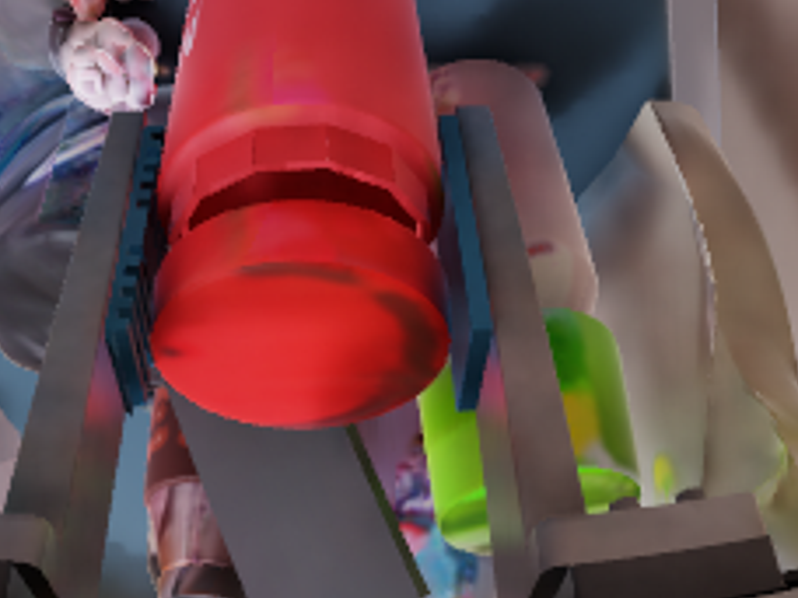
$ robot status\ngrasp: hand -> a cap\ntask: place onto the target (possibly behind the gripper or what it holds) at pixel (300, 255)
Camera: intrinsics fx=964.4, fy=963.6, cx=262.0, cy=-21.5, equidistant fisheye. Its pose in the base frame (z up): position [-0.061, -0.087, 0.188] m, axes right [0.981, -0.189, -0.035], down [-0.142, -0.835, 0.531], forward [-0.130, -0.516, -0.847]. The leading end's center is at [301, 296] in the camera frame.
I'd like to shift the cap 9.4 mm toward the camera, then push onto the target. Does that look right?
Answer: Yes. It's already straight, so go ahead.
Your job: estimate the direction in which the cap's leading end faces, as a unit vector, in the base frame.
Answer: [0.01, 0.02, -1.00]
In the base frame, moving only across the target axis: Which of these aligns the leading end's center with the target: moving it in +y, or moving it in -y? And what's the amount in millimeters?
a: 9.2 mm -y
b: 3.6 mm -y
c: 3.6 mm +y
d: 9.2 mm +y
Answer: d
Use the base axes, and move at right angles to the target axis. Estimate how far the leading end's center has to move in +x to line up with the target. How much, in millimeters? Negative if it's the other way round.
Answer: 1.5
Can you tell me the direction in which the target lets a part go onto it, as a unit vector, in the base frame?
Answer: [0.00, 0.00, -1.00]
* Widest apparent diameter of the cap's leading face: 292 px
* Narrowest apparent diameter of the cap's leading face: 178 px
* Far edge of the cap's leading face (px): [300, 376]
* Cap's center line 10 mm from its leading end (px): [300, 346]
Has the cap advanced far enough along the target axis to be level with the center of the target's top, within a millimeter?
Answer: Yes
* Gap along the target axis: 0.8 mm
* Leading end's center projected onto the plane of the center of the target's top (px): [301, 293]
